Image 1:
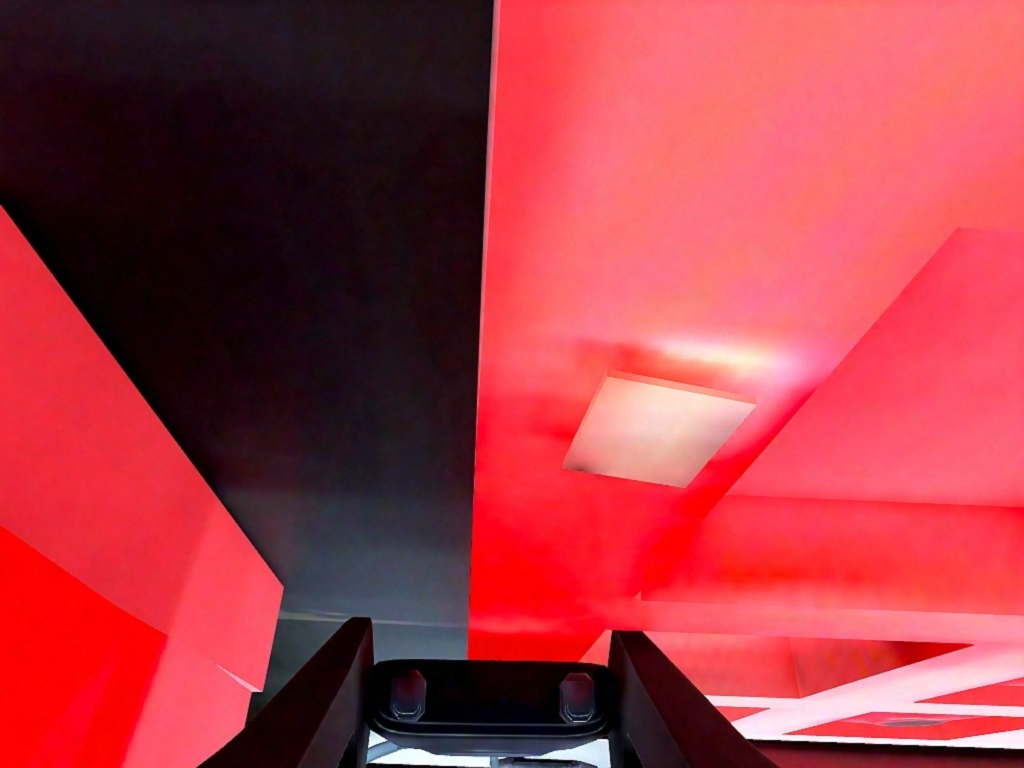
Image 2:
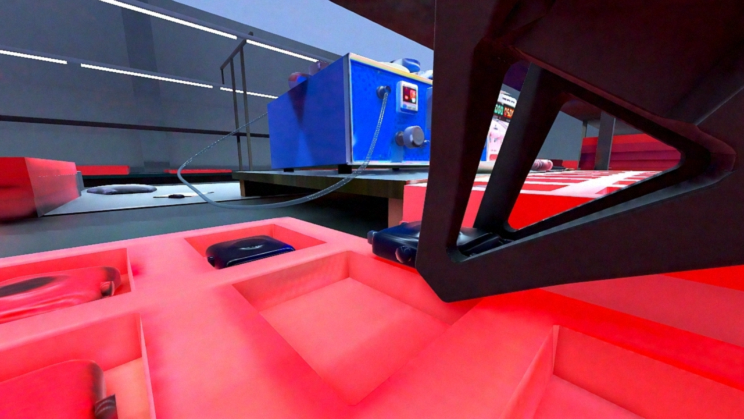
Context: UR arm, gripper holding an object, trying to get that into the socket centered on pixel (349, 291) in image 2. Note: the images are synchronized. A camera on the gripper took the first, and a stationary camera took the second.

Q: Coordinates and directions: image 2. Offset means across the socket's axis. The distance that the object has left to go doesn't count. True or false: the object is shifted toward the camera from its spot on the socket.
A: False
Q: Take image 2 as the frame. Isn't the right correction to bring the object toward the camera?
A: Yes
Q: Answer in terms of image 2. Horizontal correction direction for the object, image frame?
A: left
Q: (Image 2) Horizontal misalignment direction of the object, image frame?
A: right
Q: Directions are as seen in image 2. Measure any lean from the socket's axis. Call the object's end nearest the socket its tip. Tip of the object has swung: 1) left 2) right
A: 2
